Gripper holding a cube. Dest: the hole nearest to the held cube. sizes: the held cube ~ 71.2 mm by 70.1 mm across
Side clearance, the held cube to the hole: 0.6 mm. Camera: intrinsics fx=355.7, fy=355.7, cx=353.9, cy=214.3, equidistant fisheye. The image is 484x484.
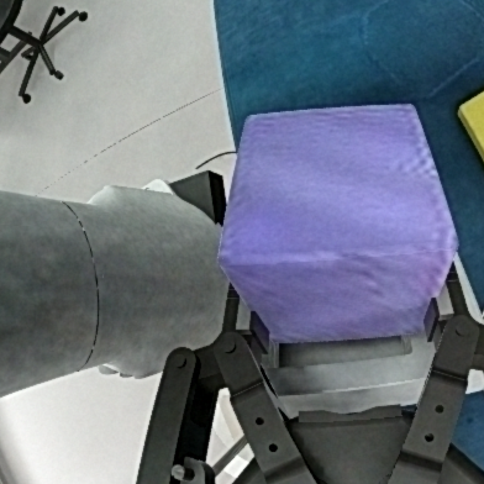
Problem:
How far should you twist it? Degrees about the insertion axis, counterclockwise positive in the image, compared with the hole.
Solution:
+2
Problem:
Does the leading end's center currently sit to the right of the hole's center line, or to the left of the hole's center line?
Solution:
Right
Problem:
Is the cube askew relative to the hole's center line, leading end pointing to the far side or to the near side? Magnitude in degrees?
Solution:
Far side, 10°
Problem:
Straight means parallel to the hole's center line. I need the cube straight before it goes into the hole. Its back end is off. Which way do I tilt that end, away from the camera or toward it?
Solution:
Away from the camera.
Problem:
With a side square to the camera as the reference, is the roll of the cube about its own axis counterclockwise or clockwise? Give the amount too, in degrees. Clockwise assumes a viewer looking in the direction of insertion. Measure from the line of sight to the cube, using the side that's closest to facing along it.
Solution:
Clockwise, 2°
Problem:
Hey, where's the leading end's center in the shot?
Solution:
(342, 272)
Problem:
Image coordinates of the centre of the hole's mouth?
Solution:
(333, 301)
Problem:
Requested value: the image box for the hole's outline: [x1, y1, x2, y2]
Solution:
[265, 246, 413, 368]
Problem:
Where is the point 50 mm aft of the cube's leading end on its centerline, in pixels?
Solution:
(336, 208)
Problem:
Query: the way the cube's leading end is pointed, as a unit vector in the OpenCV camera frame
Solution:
[0.02, 0.62, 0.78]
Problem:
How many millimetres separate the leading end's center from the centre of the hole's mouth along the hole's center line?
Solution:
20.0 mm
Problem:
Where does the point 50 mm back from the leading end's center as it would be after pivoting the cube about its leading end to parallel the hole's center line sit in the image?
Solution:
(334, 192)
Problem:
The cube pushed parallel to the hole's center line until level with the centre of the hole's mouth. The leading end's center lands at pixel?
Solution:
(345, 296)
